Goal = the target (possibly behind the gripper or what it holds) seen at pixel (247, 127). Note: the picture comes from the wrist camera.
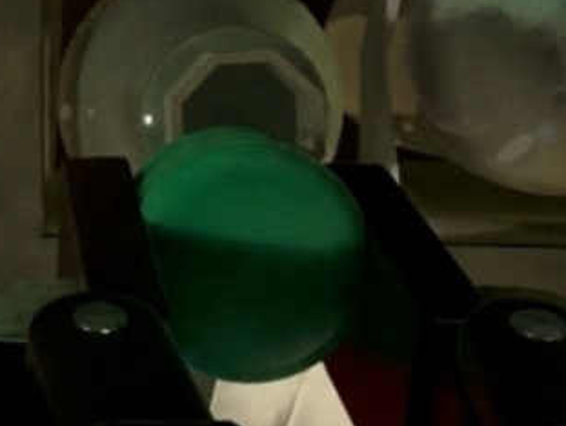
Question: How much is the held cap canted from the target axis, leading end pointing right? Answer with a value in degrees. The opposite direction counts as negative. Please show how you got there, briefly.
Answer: Leading end at (225, 237)
10 mm back along its center line: (242, 254)
If it were straight, that would be at (236, 250)
The difference has a component of 5.8 px right
At about 9.4 px/mm, that's 5.8 / 9.4 = 0.6 mm
Its rear end leans asin(0.6 / 10) = 3° that way, so its leading end points left
So: -3
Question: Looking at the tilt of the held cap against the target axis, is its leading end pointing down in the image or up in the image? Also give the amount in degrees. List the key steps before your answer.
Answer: Leading end at (225, 237)
10 mm back along its center line: (242, 254)
If it were straight, that would be at (236, 250)
The difference has a component of 4.2 px down in the image
At about 9.31 px/mm, that's 4.2 / 9.31 = 0.5 mm
Its rear end leans asin(0.5 / 10) = 3° that way, so its leading end points up in the image
So: 3° up
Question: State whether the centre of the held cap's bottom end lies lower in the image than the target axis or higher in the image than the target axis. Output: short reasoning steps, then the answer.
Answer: Leading end at (225, 237), target at (247, 127)
Gap along the axis ≈ 16.8 mm
Pushed straight on, it lands at (210, 218)
Its miss has a component of 90.8 px down in the image
Scale that way ≈ 7.95 px/mm
Offset = 90.8 / 7.95 = 11.4 mm
So: Lower
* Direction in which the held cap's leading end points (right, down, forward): [-0.01, -0.06, 1.00]
